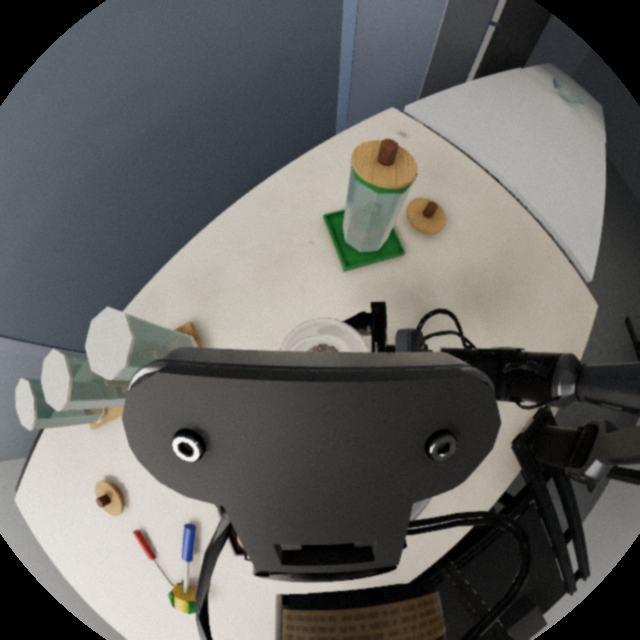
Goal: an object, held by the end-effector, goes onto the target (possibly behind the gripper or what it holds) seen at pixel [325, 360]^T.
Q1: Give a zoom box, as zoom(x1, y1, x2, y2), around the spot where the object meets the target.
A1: zoom(250, 300, 400, 450)
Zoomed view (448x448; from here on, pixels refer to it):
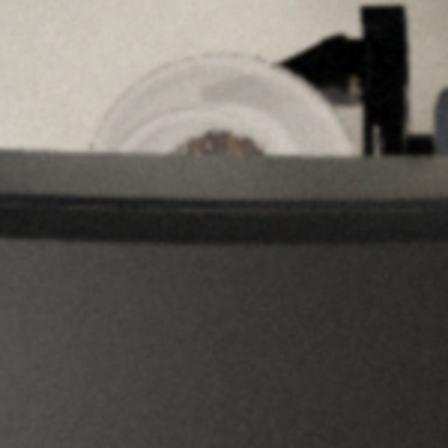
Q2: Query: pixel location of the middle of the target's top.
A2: (226, 181)
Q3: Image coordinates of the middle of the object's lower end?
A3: (194, 199)
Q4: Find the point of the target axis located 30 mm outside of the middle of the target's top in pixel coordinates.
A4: (229, 174)
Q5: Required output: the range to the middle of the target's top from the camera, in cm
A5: 20.4 cm
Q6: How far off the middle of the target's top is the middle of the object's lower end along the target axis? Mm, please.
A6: Hard to tell when looking along the axis: roughly 0 to 10 mm. A look from the side would settle it.
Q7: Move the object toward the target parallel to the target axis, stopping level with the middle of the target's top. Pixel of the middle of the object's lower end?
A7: (194, 199)
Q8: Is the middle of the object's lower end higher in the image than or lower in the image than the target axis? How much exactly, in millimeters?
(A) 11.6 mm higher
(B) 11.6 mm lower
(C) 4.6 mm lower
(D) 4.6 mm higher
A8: C
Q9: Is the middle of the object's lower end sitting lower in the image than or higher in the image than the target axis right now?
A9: lower
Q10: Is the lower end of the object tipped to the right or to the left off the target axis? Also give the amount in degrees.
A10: Hard to tell from this view: somewhere between 14 degrees left and 52 degrees right. I'd look again from closer, or from another side.
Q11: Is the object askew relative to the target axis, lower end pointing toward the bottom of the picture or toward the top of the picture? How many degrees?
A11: Unclear from this view: probably between 23 degrees up and 43 degrees down. I'd look again from closer, or from another side.
